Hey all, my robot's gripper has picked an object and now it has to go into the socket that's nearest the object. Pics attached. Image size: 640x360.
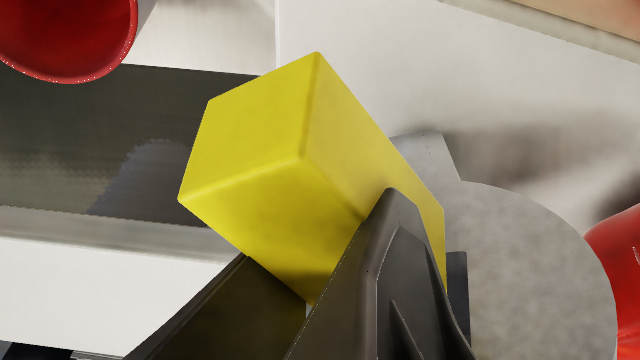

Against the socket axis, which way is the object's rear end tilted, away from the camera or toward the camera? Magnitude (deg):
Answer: toward, 6.9°

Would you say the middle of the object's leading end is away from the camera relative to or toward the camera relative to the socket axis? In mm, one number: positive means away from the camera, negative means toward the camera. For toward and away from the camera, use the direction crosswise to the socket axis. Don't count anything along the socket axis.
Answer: 4.2

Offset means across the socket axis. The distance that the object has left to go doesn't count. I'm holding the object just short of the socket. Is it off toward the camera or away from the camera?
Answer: It's off away from the camera.

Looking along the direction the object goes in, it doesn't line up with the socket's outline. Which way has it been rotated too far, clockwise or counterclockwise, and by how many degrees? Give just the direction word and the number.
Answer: clockwise 2.0
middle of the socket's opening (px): (402, 302)
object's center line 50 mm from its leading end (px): (276, 154)
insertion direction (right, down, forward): [0.27, 0.76, 0.58]
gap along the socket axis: 7.7 mm
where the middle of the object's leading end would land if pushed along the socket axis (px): (400, 290)
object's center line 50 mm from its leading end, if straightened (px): (345, 104)
